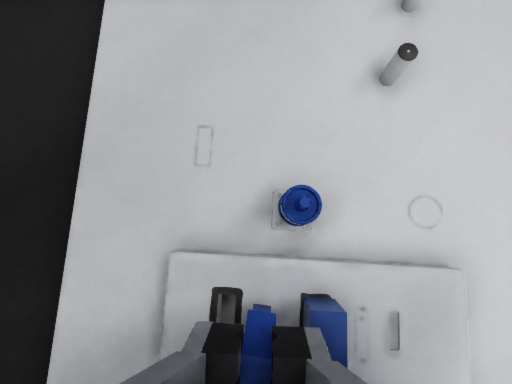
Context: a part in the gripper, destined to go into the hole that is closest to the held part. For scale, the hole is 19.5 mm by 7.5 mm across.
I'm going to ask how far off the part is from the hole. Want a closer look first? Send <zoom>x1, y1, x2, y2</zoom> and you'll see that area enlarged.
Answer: <zoom>190, 244, 330, 384</zoom>
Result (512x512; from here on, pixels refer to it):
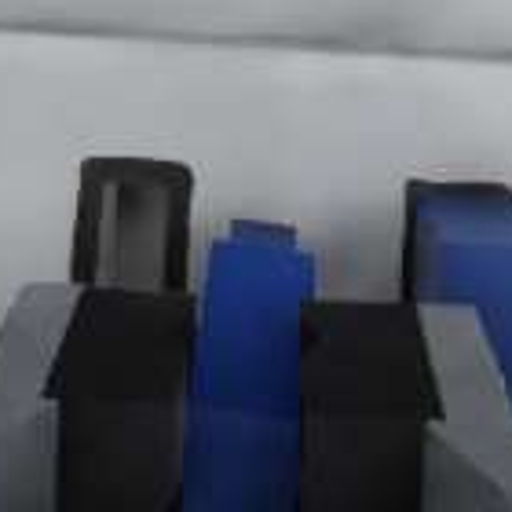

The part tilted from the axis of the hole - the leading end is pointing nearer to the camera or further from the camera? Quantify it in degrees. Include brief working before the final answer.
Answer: Leading end at [252, 312]
20 mm back along its center line: [242, 429]
If it were straight, that would be at [242, 405]
The difference has a component of 23.2 px further from the camera
At about 13.07 px/mm, that's 23.2 / 13.07 = 1.8 mm
Its rear end leans asin(1.8 / 20) = 5° that way, so its leading end points nearer to the camera
Answer: 5 deg nearer

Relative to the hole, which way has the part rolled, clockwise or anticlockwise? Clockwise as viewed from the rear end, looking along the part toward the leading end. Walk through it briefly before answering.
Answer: Across its leading end, its midline runs from [219, 307] to [284, 317]
Matched to the hole, that would run from [219, 310] to [284, 315]
So it's rolled about 5° clockwise
Answer: Clockwise

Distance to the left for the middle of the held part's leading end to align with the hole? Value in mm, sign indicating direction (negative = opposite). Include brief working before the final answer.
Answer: Leading end at [252, 312], hole at [128, 277]
Gap along the axis ≈ 3.6 mm
Pushed straight in, it lands at [253, 299]
Its miss has a component of 125.8 px to the right
Scale that way ≈ 9.42 px/mm
Offset = 125.8 / 9.42 = 13.4 mm
Answer: 13.4

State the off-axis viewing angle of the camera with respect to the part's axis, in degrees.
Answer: 25

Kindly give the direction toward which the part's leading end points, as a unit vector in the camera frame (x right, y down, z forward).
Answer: [0.05, 0.05, 1.00]

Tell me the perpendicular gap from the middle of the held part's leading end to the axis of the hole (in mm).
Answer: 13.5
